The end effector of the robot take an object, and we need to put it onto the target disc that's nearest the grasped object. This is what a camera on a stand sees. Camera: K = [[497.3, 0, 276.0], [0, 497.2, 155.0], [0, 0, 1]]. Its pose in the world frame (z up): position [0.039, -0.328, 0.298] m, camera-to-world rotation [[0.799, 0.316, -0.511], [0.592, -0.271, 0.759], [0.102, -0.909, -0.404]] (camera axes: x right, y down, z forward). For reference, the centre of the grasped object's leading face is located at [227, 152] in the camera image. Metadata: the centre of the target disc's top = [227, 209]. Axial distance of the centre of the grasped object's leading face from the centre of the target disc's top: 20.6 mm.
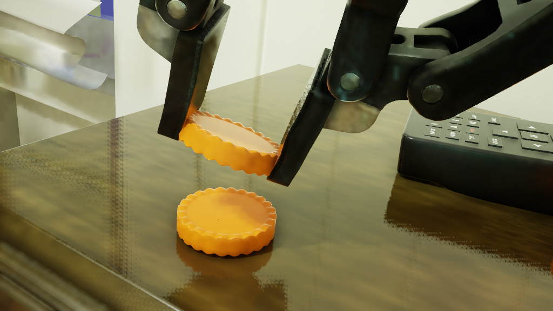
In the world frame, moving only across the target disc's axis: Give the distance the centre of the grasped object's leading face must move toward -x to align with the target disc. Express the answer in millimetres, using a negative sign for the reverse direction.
-1
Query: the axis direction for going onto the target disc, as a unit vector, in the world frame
[0.00, 0.00, -1.00]
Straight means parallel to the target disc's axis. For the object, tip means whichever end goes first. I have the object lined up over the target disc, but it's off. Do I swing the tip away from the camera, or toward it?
Away from the camera.
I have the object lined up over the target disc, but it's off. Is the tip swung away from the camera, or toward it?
Toward the camera.
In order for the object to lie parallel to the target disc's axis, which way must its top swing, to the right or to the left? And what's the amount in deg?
left, 17.6 degrees
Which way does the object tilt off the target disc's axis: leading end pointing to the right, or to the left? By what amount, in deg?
left, 17.6 degrees
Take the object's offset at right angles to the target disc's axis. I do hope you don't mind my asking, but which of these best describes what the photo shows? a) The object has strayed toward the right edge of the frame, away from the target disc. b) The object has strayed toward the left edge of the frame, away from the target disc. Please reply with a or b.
b
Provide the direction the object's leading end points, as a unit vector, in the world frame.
[-0.14, -0.30, -0.94]
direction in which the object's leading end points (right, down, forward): [-0.39, 0.89, 0.22]
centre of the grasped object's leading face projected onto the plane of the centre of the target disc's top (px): [223, 210]
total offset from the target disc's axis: 2 mm
